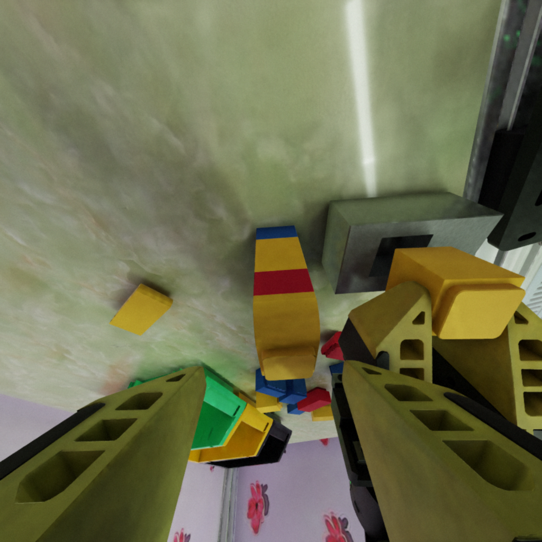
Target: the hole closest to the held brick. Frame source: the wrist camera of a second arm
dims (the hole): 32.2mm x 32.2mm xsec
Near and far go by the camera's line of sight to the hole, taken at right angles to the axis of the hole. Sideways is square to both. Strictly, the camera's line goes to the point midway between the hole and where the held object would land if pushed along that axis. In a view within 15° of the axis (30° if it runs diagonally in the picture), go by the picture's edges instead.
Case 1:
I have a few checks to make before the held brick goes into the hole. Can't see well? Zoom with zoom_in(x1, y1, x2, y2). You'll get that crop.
zoom_in(330, 230, 500, 400)
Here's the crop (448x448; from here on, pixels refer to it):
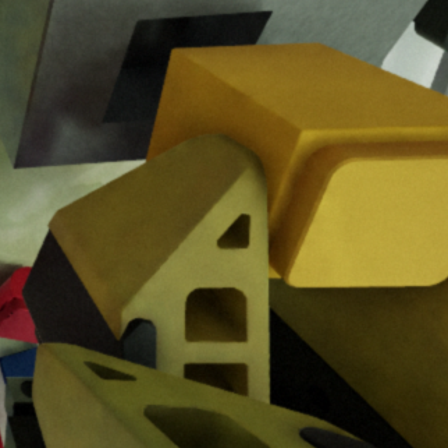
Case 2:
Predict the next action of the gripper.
Swing the held brick's rear end 7 deg left and 12 deg away from the camera, pivoting on its leading end. Shift the held brick 0.001 m left and 0.004 m towards the camera. Then guide it straight in.
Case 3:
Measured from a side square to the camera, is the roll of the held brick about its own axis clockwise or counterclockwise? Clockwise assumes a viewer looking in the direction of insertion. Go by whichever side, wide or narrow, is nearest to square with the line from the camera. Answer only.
counterclockwise
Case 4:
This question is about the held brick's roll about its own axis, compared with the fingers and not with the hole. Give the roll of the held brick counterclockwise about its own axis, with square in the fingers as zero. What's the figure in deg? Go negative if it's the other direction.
1
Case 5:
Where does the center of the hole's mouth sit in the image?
[180, 71]
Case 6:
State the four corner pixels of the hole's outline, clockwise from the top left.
[137, 20], [273, 10], [218, 115], [101, 123]
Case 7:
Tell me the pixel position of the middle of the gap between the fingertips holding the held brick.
[328, 137]
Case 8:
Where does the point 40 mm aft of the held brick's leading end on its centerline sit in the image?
[376, 214]
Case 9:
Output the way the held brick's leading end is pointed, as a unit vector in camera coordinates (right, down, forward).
[0.05, -0.44, 0.90]
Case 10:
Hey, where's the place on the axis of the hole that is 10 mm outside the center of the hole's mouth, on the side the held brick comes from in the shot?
[203, 95]
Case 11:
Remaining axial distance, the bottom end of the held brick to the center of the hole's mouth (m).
0.013 m
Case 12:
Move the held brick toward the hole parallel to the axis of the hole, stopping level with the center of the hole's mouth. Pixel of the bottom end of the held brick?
[193, 75]
